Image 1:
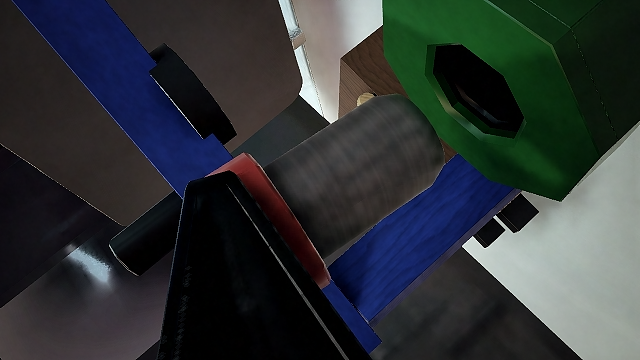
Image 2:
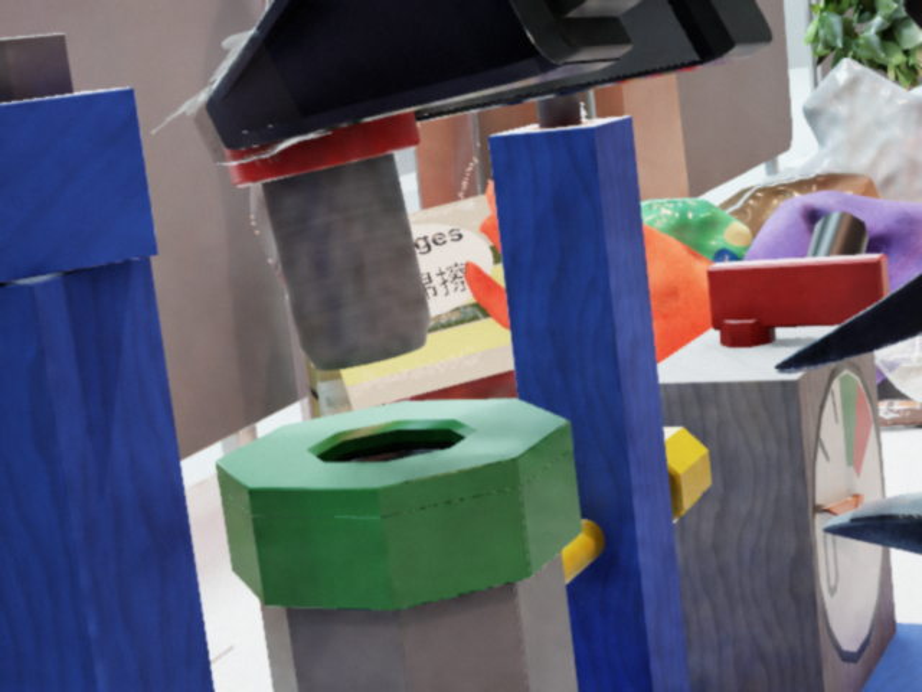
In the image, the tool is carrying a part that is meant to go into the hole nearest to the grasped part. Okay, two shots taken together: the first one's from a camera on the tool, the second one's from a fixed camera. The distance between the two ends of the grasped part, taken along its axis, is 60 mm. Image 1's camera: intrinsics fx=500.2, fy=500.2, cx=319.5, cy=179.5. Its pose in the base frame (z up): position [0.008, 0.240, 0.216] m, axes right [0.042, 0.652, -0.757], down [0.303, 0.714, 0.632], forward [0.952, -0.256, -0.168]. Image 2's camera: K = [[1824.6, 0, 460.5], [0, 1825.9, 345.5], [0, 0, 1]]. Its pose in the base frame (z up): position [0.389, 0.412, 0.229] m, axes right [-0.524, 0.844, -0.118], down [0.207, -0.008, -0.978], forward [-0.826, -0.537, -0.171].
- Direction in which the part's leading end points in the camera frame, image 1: [0.83, -0.55, 0.13]
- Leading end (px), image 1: x=417, y=131

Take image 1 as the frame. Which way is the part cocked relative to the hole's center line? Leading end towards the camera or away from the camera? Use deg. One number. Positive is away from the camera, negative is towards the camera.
-2

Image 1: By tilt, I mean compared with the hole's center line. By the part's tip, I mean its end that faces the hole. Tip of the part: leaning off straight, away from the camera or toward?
Toward
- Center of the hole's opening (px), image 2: x=390, y=441

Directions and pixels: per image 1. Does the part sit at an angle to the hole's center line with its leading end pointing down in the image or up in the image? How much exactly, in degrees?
Down, 7 deg

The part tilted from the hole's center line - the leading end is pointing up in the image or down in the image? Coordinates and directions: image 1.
Down
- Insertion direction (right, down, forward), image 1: [0.76, -0.63, 0.17]

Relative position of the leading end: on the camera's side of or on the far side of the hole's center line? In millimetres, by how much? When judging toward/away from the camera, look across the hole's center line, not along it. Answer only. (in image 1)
Far side, 0.3 mm

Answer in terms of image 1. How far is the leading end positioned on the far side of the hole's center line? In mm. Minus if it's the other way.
0.3

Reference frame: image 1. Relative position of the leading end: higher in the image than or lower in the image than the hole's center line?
Higher
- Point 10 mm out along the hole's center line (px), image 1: x=441, y=121
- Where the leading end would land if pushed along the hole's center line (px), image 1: x=465, y=90
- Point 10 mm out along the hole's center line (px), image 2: x=383, y=389
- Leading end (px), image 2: x=371, y=357
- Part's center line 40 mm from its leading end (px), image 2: x=322, y=146
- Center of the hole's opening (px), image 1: x=471, y=96
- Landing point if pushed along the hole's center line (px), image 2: x=382, y=441
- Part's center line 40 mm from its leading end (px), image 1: x=275, y=225

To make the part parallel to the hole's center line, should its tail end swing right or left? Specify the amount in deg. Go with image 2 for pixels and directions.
Right, 6 deg

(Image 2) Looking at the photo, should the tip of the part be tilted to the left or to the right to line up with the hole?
To the left.
